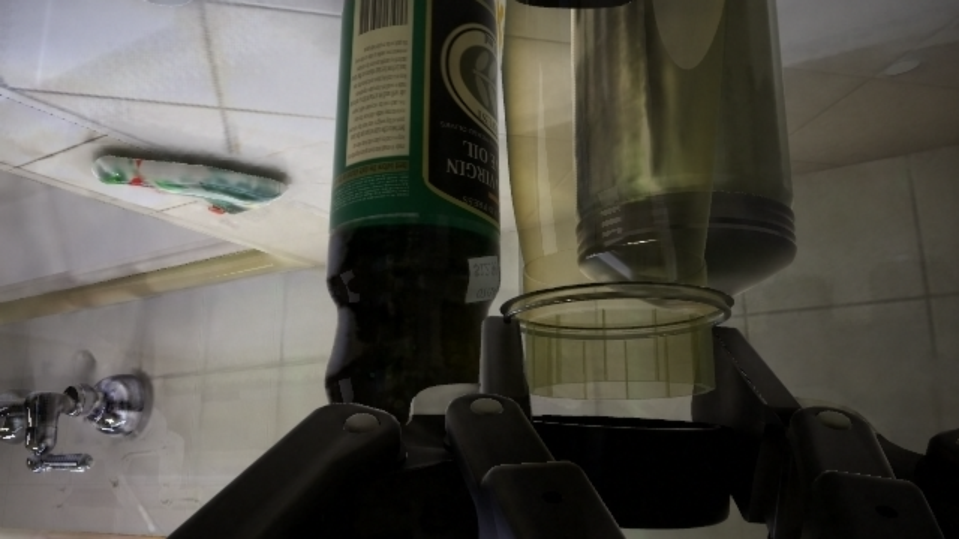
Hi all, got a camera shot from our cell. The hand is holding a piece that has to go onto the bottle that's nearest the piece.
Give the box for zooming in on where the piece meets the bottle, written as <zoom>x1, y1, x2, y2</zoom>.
<zoom>450, 169, 820, 539</zoom>
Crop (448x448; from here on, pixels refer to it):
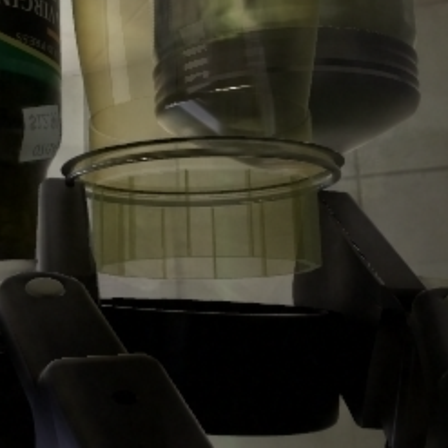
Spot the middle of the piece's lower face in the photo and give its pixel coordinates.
(204, 304)
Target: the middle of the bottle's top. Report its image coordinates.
(203, 269)
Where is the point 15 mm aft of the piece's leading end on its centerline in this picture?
(202, 405)
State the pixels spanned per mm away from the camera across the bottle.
0.7
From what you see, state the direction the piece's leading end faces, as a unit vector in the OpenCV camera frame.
[0.04, -0.99, 0.12]
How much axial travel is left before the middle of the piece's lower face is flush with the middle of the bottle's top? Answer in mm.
5 mm
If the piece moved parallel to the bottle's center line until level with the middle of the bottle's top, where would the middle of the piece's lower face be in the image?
(202, 269)
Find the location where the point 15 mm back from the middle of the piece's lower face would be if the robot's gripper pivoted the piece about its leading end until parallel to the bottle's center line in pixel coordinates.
(208, 407)
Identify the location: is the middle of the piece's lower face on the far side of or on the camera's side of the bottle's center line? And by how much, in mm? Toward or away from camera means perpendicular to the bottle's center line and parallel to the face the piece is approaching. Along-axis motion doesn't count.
Can't tell exactly from this view: probably between 8 mm to the camera's side and 3 mm to the far side. A closer look or another angle would help.
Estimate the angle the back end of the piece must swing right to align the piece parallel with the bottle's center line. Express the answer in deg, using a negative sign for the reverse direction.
4
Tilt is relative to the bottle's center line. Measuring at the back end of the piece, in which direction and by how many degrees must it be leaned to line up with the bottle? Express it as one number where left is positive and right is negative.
-4°
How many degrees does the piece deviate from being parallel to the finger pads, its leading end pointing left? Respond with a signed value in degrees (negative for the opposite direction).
0
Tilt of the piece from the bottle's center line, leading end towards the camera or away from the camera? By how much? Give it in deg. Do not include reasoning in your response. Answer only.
towards, 7 degrees
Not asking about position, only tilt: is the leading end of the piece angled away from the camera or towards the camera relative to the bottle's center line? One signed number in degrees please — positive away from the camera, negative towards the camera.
-7
